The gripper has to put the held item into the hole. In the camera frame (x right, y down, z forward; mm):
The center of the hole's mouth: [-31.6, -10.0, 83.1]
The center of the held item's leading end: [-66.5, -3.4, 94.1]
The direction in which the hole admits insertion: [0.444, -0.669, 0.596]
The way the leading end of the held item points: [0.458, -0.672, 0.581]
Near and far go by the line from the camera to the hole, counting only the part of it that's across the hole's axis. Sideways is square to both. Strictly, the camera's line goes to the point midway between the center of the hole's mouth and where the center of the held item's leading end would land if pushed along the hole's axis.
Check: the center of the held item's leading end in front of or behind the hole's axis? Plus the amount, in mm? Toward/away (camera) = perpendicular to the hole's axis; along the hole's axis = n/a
32.8 mm behind
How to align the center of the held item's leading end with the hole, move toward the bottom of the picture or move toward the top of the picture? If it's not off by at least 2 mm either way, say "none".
Down
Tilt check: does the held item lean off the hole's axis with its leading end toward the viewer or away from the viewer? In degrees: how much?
1° toward
